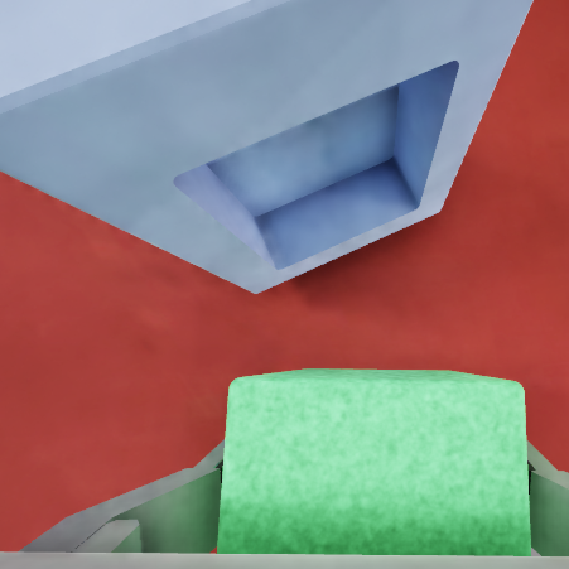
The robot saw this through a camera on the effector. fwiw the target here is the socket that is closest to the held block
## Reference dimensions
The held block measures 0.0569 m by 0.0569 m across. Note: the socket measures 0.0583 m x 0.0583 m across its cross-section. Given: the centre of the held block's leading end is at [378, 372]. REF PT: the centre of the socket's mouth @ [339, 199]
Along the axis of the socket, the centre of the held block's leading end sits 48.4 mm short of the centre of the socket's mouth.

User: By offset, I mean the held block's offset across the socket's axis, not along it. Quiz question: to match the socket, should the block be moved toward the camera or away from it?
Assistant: Toward it
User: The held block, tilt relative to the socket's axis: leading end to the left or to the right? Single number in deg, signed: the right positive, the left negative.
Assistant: 26
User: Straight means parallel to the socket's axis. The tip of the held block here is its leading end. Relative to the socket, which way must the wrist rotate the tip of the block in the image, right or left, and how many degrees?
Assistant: Left, 26 degrees
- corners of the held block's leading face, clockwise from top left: [226, 377], [303, 368], [453, 370], [527, 381]
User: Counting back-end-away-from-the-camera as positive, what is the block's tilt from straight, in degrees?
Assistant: -2 degrees
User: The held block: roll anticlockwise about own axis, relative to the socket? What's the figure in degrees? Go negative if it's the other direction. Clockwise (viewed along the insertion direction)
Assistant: 0
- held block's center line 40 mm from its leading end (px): [375, 524]
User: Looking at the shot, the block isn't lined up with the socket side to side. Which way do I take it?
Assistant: Right
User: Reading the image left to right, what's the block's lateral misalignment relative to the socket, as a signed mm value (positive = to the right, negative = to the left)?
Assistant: -11 mm
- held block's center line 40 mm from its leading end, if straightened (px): [440, 507]
